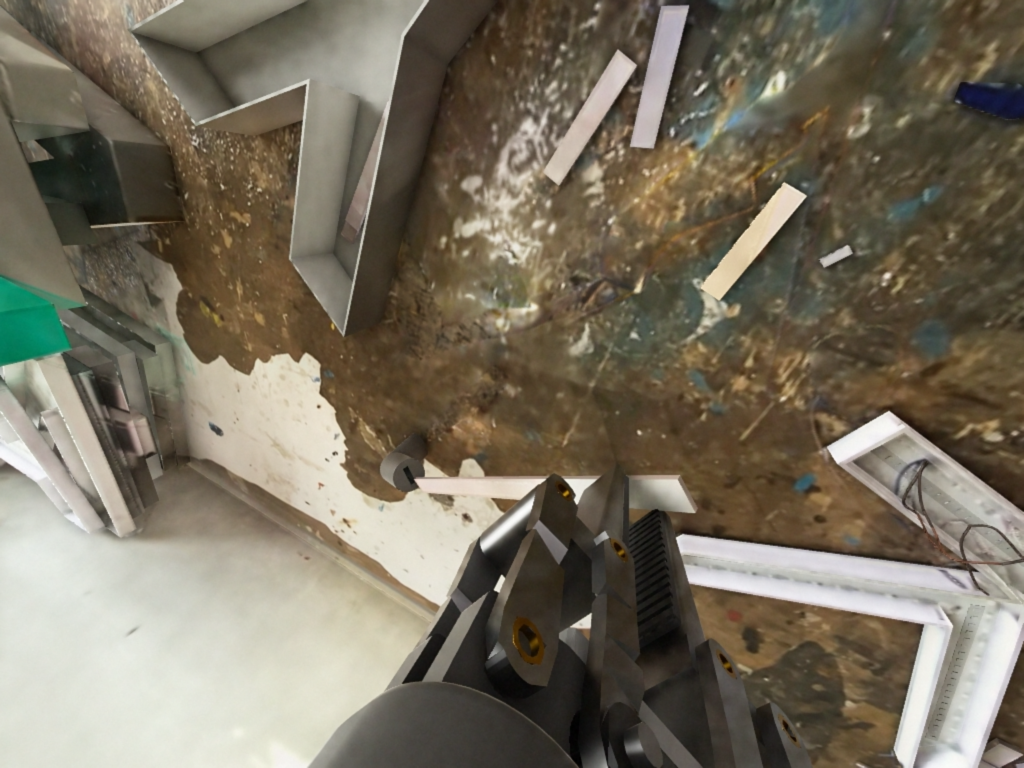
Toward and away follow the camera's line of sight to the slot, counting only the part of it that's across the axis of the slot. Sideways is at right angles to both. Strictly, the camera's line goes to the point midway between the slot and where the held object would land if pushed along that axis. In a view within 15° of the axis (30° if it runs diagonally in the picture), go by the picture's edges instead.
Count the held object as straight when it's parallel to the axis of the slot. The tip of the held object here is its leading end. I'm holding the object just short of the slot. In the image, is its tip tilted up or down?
Down
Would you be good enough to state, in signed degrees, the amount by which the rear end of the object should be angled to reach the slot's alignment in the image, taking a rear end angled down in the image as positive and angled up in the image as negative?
+10.1°
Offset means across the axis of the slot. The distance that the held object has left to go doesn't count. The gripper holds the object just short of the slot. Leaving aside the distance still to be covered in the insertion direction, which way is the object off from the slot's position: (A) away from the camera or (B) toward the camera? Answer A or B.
A
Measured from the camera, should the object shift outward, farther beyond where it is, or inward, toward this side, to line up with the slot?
Inward
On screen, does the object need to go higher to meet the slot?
Yes
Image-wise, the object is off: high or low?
Low
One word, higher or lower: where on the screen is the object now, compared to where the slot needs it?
lower
